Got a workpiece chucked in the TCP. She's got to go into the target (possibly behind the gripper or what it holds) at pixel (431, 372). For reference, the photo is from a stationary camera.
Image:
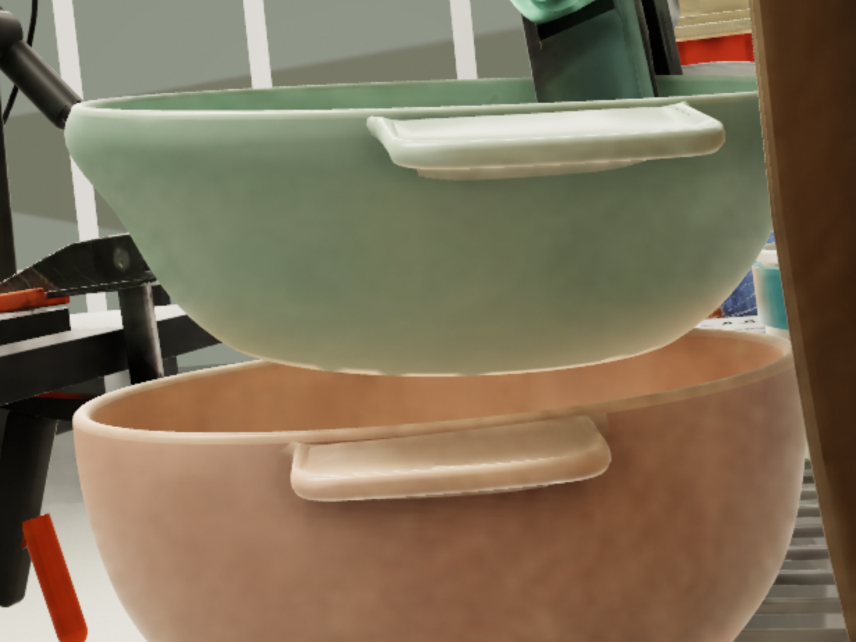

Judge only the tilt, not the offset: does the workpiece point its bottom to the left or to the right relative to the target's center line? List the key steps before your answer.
Bottom at x=449, y=324
30 mm back along its center line: x=445, y=141
If it were straight, that would be at x=430, y=142
The difference has a component of 14.3 px to the right
At about 6.18 px/mm, that's 14.3 / 6.18 = 2.3 mm
Its tail end leans asin(2.3 / 30) = 4° that way, so its bottom points to the left
Answer: left

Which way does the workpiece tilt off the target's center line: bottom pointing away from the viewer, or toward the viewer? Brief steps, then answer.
If it were straight, the workpiece would be seen about 85° from end-on
It's seen about 79° from end-on
Its tail end leans 85 - 79 = 6° toward the viewer, so its bottom points away from the viewer
Answer: away

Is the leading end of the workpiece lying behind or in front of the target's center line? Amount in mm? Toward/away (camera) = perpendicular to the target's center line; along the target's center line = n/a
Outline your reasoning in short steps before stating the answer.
Bottom at x=449, y=324, target at x=431, y=372
Gap along the axis ≈ 8.2 mm
Pushed straight in, it lands at x=453, y=373
Its miss has a component of 3.0 px toward the viewer
Scale that way ≈ 0.7 px/mm
Offset = 3.0 / 0.7 = 4.3 mm
Answer: 4.3 mm in front

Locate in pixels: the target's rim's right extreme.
x=779, y=339

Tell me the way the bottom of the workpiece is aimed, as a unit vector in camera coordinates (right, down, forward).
[0.03, 0.98, 0.18]
